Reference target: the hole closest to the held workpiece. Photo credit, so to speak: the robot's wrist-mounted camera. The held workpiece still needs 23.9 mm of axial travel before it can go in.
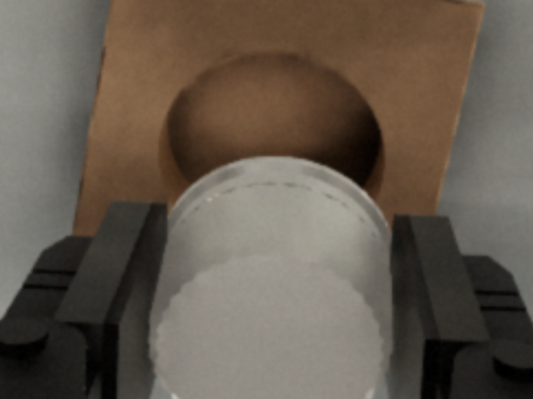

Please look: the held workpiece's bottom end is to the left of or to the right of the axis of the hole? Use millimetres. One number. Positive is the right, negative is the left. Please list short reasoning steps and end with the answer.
Leading end at x=277, y=261, hole at x=271, y=158
Gap along the axis ≈ 23.9 mm
Pushed straight in, it lands at x=283, y=184
Its miss has a component of 13.5 px to the right
Scale that way ≈ 6.57 px/mm
Offset = 13.5 / 6.57 = 2.1 mm
Final answer: 2.1
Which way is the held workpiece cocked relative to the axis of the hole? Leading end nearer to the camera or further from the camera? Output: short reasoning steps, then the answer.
Leading end at x=277, y=261
10 mm back along its center line: x=274, y=307
If it were straight, that would be at x=275, y=301
The difference has a component of 6.7 px further from the camera
At about 7.31 px/mm, that's 6.7 / 7.31 = 0.9 mm
Its tail end leans asin(0.9 / 10) = 5° that way, so its leading end points nearer to the camera
Final answer: nearer
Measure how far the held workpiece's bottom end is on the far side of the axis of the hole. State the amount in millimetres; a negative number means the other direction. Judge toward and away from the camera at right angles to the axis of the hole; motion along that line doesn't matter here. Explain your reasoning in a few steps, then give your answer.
Leading end at x=277, y=261, hole at x=271, y=158
Gap along the axis ≈ 23.9 mm
Pushed straight in, it lands at x=283, y=184
Its miss has a component of 25.0 px further from the camera
Scale that way ≈ 6.14 px/mm
Offset = 25.0 / 6.14 = 4.1 mm
Final answer: 4.1
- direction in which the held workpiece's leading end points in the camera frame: [0.01, -0.30, 0.96]
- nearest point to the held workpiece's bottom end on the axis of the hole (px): x=264, y=232
